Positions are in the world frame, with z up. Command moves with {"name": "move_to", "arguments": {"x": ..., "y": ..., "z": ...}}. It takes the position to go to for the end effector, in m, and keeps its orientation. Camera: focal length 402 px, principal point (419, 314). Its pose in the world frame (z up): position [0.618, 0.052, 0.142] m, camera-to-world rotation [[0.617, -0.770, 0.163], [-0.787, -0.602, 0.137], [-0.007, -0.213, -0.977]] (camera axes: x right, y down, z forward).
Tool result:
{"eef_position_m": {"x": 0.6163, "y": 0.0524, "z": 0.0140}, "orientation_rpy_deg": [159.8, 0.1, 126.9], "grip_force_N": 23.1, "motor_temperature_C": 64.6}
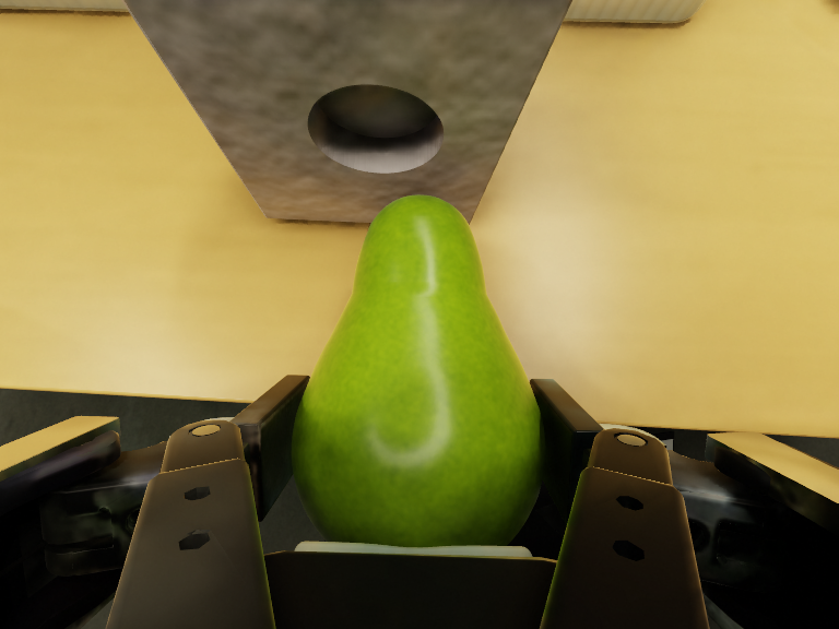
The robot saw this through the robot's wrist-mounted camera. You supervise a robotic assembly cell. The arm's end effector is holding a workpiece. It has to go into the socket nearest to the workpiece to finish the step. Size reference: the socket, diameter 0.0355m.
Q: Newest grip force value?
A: 23.1 N

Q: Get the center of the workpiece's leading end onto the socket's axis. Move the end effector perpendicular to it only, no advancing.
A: {"name": "move_to", "arguments": {"x": 0.6092, "y": 0.0617, "z": 0.0243}}
